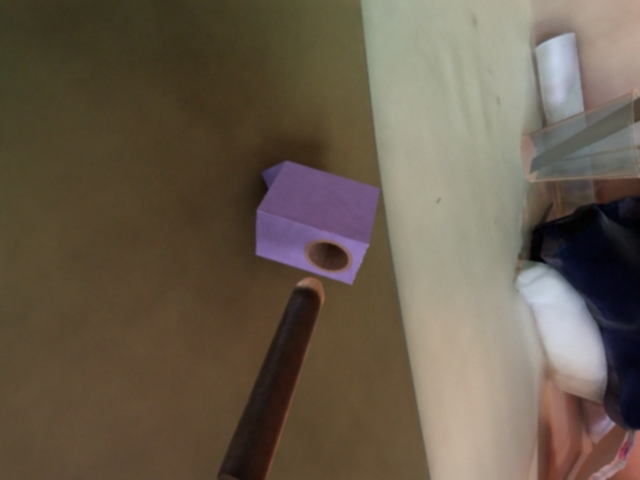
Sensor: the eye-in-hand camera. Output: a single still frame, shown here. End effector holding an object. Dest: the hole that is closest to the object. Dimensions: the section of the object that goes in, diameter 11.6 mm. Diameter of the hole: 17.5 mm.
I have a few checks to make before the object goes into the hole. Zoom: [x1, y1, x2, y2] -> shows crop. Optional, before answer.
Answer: [210, 130, 450, 370]
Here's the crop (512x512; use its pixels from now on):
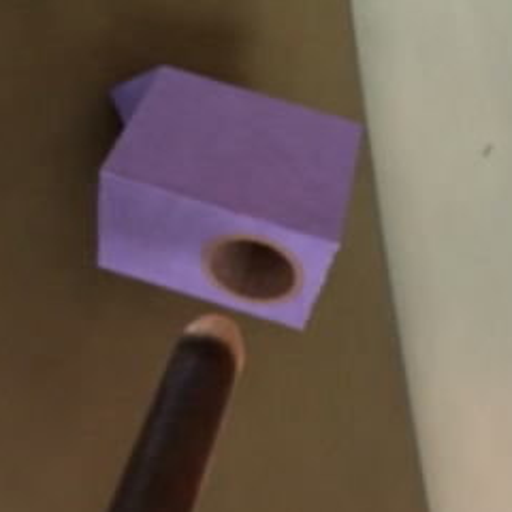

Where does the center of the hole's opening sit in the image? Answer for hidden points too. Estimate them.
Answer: [251, 271]

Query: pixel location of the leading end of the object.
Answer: [217, 328]

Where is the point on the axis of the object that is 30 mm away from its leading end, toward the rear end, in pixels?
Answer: [157, 495]

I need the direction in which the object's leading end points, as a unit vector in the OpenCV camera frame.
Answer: [0.27, -0.69, 0.67]

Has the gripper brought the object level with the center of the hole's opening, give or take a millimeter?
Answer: No

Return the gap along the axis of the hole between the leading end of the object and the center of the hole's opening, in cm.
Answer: 1.89 cm

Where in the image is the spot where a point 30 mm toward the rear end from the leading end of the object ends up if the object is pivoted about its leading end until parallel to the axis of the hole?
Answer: [161, 496]

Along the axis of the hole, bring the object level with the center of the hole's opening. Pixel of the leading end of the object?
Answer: [244, 249]

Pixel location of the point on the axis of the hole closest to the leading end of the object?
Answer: [227, 349]

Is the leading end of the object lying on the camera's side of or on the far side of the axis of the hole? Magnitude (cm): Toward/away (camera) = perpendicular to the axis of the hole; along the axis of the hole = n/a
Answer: Camera's side, 0.54 cm

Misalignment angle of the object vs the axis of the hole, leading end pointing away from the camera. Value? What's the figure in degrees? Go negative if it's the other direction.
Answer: 0

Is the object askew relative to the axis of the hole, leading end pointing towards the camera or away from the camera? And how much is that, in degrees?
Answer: 0°
